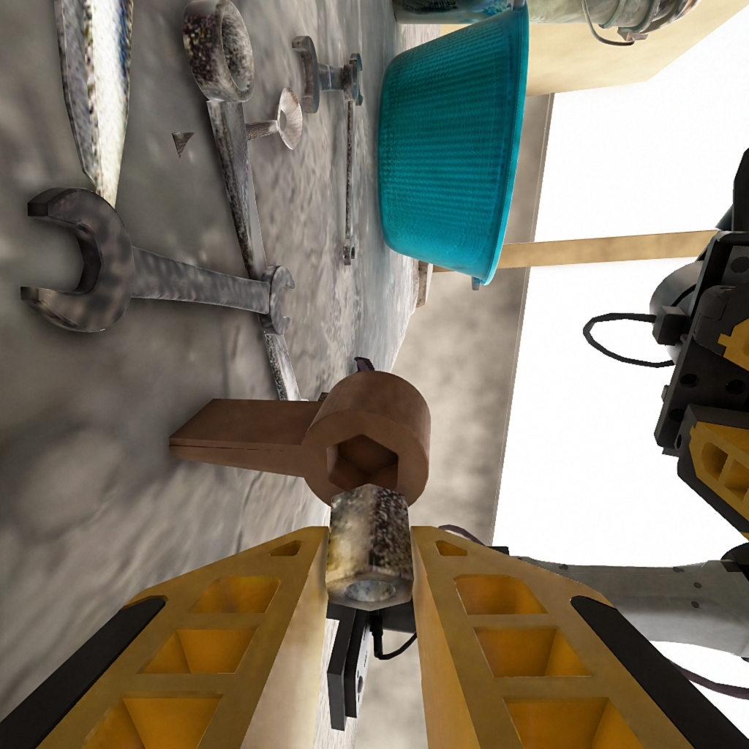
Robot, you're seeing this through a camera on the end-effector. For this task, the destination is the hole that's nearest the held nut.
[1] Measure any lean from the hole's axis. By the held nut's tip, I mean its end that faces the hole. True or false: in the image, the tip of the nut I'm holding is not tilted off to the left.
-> False

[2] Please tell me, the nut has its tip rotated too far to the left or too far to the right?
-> Too far to the left.

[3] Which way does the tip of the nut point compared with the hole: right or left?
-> Left

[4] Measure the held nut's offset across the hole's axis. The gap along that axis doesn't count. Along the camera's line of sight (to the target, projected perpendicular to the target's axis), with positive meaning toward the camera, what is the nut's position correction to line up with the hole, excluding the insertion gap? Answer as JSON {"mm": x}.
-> {"mm": 3.4}

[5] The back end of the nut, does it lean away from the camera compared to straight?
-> Yes

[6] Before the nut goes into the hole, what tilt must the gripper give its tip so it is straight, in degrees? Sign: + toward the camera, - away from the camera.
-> -13.4°

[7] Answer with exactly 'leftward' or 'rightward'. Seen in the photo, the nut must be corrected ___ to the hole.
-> leftward

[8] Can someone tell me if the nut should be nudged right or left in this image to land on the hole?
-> It should be nudged left.

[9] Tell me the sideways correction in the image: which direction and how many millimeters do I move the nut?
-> Left, 4.2 mm
